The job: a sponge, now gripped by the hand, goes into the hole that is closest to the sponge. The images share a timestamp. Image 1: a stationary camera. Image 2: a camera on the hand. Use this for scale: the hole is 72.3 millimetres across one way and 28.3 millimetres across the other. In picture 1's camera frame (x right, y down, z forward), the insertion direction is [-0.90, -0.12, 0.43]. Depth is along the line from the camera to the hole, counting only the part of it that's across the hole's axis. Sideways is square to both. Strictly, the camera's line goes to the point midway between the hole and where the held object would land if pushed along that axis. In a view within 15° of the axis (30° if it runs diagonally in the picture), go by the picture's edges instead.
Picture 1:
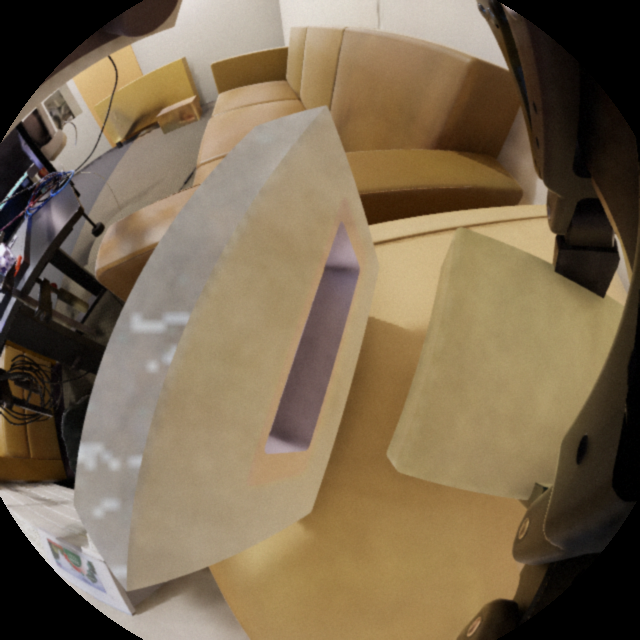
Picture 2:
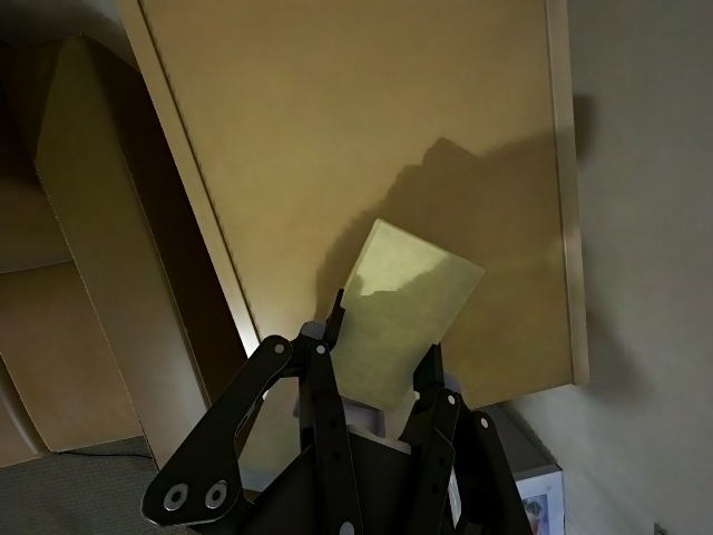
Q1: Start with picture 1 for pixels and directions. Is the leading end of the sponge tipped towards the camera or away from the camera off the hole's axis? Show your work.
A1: If it were straight, the sponge would be seen about 90° from end-on
It's seen about 98° from end-on
Its back end leans 98 - 90 = 8° away from the camera, so its leading end points towards the camera
Final answer: towards

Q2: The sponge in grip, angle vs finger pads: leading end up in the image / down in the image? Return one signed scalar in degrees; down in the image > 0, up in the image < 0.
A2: 0

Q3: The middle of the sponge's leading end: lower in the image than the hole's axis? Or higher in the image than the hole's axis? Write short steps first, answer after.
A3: Leading end at [429, 339], hole at [324, 337]
Gap along the axis ≈ 30.9 mm
Pushed straight in, it lands at [325, 324]
Its miss has a component of 12.7 px up in the image
Scale that way ≈ 3.29 px/mm
Offset = 12.7 / 3.29 = 3.9 mm
Final answer: higher

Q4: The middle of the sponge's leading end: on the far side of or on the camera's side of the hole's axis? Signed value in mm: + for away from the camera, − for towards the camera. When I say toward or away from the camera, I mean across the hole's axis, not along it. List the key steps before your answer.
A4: Picture 1: leading end at [429, 339], hole at [324, 337]
Picture 2: leading end at [349, 386], hole at [341, 408]
Let g be the gap along the axis, d the offset away from picture 1's camera, and s the offset downward in picture 1
s ≈ -3.9 mm
In picture 1 it looks 27.7 mm out along the axis: 0.92 g + 0.4 d + 0.01 s = 27.7
In picture 2 it looks -2.1 mm across the axis (right is positive): -0.65 d + 0.76 s = -2.1
Solving: g = 30.7 mm, d = -1.3 mm
Final answer: -1.3

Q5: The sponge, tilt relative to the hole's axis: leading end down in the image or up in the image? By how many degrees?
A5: up, 10°

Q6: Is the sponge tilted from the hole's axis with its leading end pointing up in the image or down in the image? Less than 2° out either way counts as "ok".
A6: up

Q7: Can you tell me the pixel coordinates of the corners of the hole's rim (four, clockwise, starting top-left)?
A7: [341, 218], [360, 268], [308, 450], [262, 454]

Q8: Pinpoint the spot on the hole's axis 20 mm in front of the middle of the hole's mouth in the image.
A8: [389, 348]

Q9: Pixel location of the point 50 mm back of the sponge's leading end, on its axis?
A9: [565, 386]

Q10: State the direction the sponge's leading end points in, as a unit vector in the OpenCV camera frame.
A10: [-0.91, -0.30, 0.29]

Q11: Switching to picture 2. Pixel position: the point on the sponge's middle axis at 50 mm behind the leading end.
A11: [380, 330]

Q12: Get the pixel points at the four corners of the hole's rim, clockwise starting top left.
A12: [302, 380], [383, 401], [385, 438], [291, 416]

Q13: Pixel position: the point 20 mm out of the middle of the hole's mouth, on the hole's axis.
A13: [349, 393]

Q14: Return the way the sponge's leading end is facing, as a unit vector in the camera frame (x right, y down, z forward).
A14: [-0.42, 0.88, 0.24]

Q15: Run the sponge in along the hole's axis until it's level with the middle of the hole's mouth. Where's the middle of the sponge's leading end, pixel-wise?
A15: [337, 410]

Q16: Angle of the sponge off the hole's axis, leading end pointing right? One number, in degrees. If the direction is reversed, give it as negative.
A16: -2

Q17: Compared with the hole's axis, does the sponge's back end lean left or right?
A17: right
